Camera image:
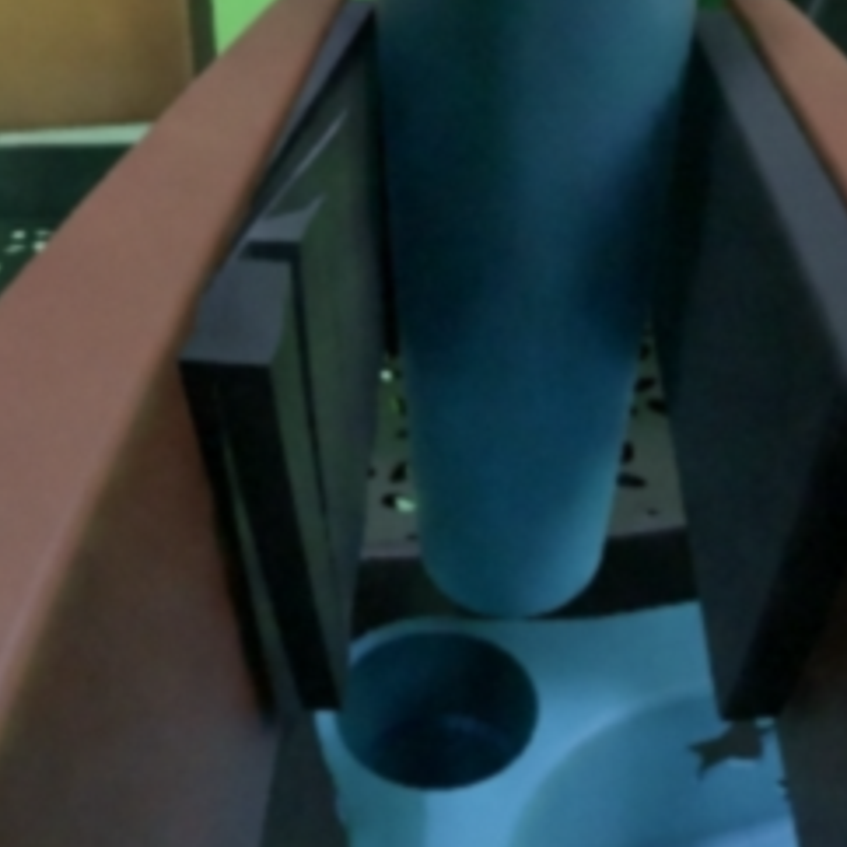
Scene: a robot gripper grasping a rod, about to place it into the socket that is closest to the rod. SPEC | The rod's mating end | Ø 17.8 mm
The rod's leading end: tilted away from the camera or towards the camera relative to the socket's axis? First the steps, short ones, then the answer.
If it were straight, the rod would be seen about 42° from end-on
It's seen about 34° from end-on
Its top leans 42 - 34 = 8° towards the camera, so its leading end points away from the camera
Answer: away
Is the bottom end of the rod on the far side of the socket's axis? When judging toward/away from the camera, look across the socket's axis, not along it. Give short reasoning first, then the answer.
Leading end at (510, 547), socket at (435, 704)
Gap along the axis ≈ 10.6 mm
Pushed straight in, it lands at (508, 612)
Its miss has a component of 91.4 px away from the camera
Scale that way ≈ 7.7 px/mm
Offset = 91.4 / 7.7 = 11.9 mm
Answer: yes
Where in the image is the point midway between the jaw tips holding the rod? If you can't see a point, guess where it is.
(531, 171)
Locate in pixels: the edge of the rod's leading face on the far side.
(506, 479)
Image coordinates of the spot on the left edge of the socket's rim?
(333, 701)
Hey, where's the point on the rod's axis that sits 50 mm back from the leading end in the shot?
(530, 99)
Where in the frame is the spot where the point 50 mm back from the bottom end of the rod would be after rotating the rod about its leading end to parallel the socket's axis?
(520, 57)
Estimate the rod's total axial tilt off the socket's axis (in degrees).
8 degrees
